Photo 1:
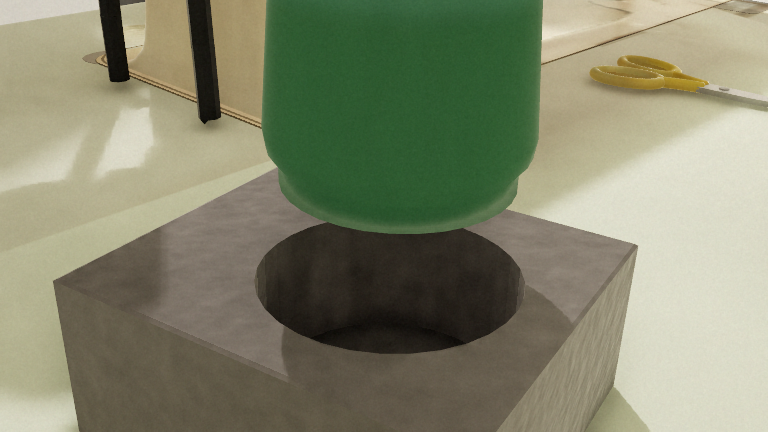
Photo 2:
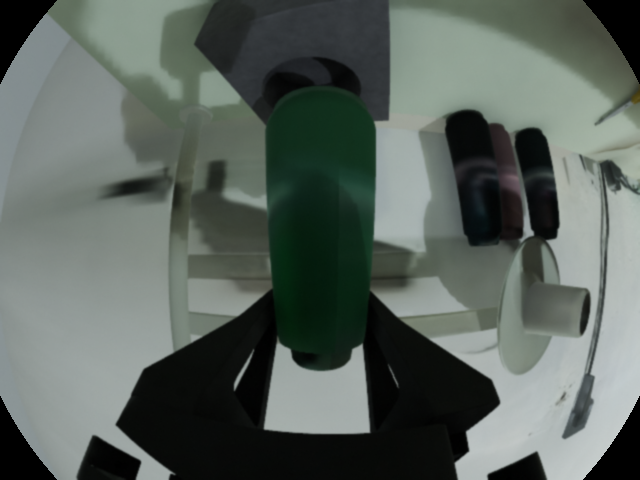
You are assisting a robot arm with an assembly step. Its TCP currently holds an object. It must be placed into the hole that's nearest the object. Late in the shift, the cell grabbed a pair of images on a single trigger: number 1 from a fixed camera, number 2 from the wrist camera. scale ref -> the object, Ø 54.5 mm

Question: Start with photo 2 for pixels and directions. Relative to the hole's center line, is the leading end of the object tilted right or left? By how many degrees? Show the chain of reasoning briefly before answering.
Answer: Leading end at (320, 115)
50 mm back along its center line: (321, 208)
If it were straight, that would be at (321, 208)
The difference has a component of 0.7 px left
At about 2.21 px/mm, that's 0.7 / 2.21 = 0.3 mm
Its tail end leans asin(0.3 / 50) = 0° that way
=> 0°
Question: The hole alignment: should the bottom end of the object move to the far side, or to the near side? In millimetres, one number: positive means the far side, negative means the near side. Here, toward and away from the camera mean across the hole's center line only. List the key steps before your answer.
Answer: Photo 2: leading end at (320, 115), hole at (311, 92)
Photo 1: leading end at (398, 178), hole at (389, 274)
Let g be the gap along the axis, d the offset away from photo 2's camera, and s the offset to the right in photo 2
s ≈ 5.0 mm
In photo 2 it looks 12.6 mm out along the axis: 0.76 g + 0.65 d - 0.01 s = 12.6
In photo 1 it looks 19.9 mm out along the axis: 0.86 g - 0.35 d + 0.36 s = 19.9
Solving: g = 19.6 mm, d = -3.5 mm
=> 3.5
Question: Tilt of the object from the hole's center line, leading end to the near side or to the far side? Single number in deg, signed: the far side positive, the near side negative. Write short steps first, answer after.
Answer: If it were straight, the object would be seen about 55° from end-on
It's seen about 56° from end-on
Its tail end leans 56 - 55 = 1° to the far side, so its leading end points to the near side
=> -1
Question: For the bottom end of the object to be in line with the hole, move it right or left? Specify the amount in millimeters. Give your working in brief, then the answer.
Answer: Leading end at (320, 115), hole at (311, 92)
Gap along the axis ≈ 19.5 mm
Pushed straight in, it lands at (320, 88)
Its miss has a component of 9.1 px right
Scale that way ≈ 1.8 px/mm
Offset = 9.1 / 1.8 = 5.1 mm
=> left, 5.1 mm
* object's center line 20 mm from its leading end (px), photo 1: (401, 84)
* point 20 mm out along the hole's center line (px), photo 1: (392, 187)
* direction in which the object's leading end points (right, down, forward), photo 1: [-0.03, 0.89, 0.45]
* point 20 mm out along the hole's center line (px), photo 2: (310, 119)
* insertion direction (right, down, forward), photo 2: [-0.01, -0.99, 0.10]
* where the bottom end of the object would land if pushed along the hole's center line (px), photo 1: (395, 261)
